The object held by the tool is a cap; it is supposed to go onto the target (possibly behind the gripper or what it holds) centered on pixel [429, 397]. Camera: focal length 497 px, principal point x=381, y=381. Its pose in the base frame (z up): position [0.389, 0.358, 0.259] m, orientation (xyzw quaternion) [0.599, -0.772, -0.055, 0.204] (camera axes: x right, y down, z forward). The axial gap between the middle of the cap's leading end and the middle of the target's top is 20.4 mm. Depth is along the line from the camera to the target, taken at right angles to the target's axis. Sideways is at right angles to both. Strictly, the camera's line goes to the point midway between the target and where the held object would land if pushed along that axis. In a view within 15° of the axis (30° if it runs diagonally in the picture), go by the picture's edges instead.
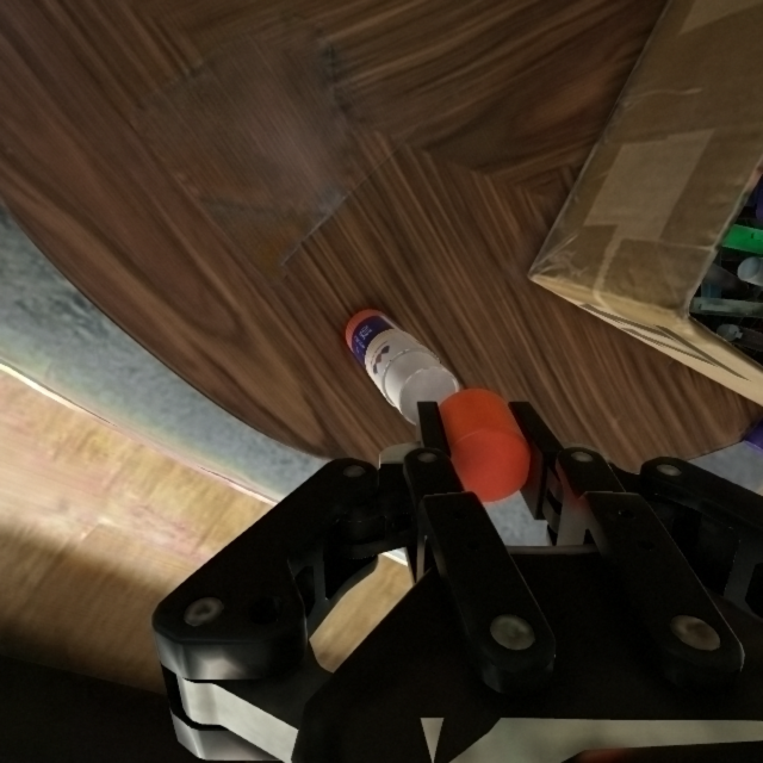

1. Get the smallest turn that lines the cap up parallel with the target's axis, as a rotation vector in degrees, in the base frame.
[14, 2, 0]
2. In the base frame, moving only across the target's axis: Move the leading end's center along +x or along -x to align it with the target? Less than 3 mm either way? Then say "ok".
+x
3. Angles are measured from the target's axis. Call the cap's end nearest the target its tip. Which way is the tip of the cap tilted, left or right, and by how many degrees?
Right, 13 degrees
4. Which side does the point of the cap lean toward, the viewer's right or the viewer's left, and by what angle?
The viewer's right, 13°
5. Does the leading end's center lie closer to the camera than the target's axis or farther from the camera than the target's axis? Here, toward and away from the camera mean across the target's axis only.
Farther
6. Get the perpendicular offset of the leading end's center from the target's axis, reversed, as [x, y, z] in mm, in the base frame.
[4.1, 7.0, 0.0]
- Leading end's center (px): x=471, y=424
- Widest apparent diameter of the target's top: 65 px
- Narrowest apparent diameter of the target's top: 56 px
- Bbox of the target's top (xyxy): [398, 366, 459, 426]
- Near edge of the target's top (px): x=409, y=376
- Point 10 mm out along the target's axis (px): x=439, y=407
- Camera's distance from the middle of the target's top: 18.4 cm
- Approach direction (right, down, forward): [-0.25, -0.33, 0.91]
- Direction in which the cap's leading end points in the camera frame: [-0.03, -0.42, 0.91]
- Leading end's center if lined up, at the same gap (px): x=450, y=419
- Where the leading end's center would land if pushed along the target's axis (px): x=448, y=401
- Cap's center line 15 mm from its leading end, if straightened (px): x=491, y=443
